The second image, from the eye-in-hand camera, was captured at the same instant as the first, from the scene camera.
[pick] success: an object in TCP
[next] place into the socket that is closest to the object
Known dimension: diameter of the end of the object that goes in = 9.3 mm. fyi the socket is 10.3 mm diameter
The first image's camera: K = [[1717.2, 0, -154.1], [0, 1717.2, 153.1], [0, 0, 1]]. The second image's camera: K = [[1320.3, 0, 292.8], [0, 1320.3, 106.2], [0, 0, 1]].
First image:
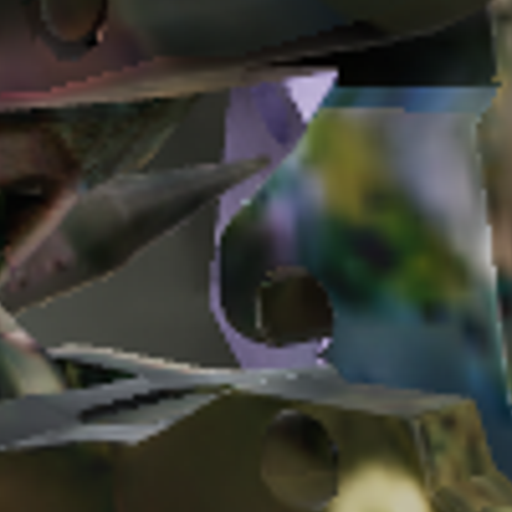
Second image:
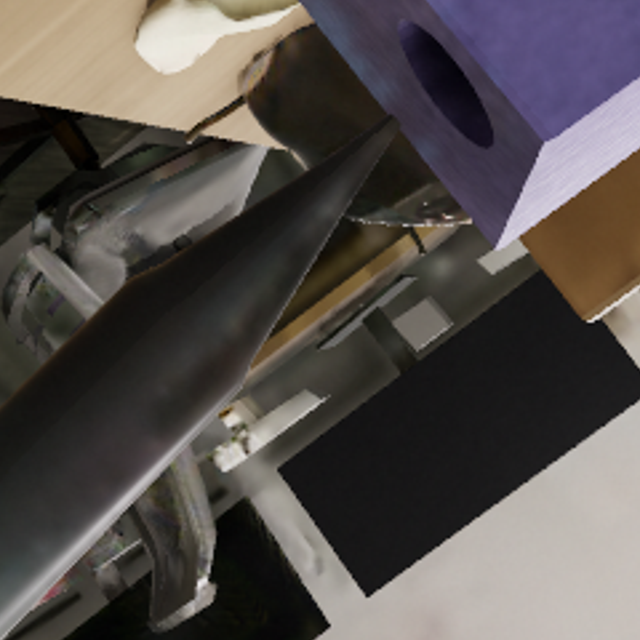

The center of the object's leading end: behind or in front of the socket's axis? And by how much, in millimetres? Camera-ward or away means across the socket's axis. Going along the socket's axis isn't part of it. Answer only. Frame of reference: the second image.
Behind, 6 mm
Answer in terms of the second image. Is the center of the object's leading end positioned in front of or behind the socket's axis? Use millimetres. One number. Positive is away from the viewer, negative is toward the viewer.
6
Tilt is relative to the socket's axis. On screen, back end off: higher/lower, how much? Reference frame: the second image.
Lower, 10°
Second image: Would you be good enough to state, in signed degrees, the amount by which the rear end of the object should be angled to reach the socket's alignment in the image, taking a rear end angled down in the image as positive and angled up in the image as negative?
-10°
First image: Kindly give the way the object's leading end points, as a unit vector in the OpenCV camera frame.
[0.92, -0.34, 0.21]
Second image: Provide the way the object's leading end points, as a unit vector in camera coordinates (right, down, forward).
[0.70, -0.70, 0.15]
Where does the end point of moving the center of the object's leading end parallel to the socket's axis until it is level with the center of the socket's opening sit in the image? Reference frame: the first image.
(291, 150)
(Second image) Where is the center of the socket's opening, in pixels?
(445, 84)
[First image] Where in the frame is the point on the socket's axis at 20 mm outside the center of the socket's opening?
(103, 168)
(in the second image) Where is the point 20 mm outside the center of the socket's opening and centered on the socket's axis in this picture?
(199, 256)
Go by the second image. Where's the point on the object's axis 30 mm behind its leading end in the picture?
(91, 429)
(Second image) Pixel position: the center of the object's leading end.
(395, 119)
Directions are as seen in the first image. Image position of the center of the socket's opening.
(268, 103)
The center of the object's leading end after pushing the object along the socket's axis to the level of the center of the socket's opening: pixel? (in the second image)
(427, 97)
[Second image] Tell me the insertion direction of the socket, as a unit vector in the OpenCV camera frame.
[0.81, -0.56, 0.17]
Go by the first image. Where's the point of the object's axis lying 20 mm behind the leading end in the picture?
(108, 222)
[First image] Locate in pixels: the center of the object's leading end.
(267, 160)
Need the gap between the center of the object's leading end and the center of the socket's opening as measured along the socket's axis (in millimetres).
3 mm
